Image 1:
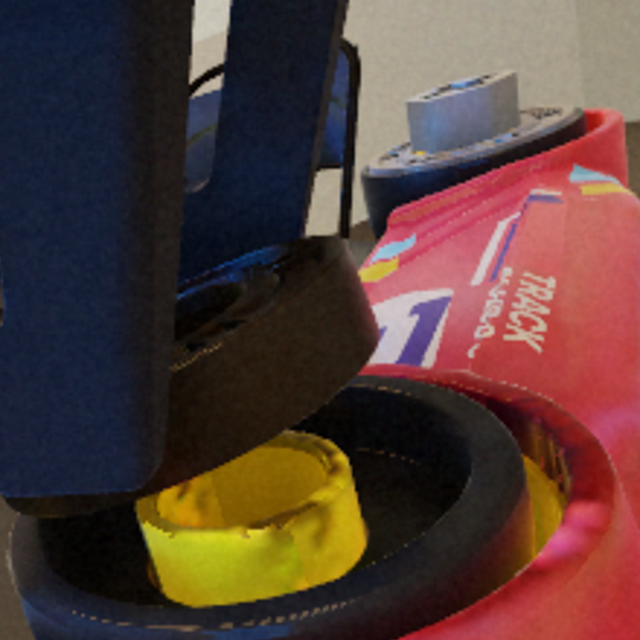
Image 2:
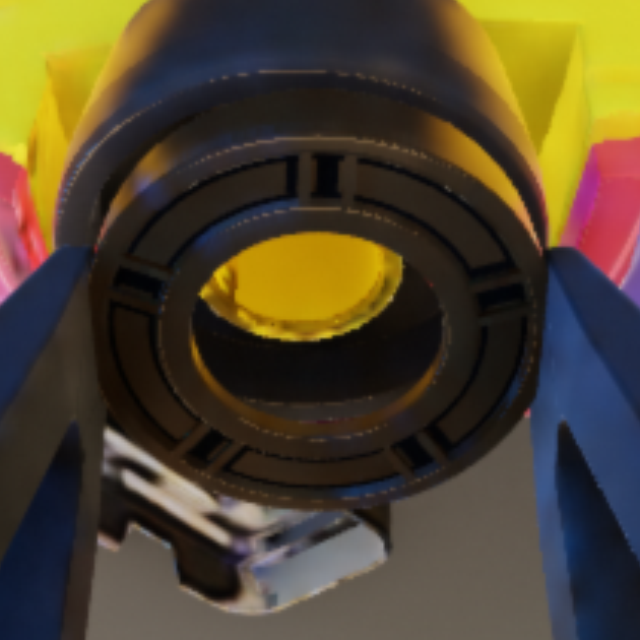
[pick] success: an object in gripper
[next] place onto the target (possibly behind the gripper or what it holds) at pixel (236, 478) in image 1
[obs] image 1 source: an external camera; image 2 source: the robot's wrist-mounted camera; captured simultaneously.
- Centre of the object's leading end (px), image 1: (178, 409)
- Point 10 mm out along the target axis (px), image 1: (209, 384)
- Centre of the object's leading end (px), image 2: (317, 285)
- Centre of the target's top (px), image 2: (295, 271)
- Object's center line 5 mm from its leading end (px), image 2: (317, 318)
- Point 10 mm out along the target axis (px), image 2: (291, 349)
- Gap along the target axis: 7 mm
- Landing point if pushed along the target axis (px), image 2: (319, 233)
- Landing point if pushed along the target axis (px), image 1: (195, 469)
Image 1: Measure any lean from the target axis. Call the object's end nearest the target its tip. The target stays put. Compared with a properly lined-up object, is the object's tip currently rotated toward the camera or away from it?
The tip is rotated 6° toward the camera.
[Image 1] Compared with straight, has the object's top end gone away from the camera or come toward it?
Away
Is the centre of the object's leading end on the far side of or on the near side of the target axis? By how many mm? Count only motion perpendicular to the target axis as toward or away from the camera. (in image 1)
4 mm to the far side
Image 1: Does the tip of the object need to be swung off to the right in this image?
No.
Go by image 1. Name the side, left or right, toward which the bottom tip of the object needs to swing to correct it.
left
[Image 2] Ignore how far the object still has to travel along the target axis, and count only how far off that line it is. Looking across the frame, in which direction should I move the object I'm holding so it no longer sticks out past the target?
To the left.
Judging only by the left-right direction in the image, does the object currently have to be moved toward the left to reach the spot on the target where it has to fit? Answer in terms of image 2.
Yes
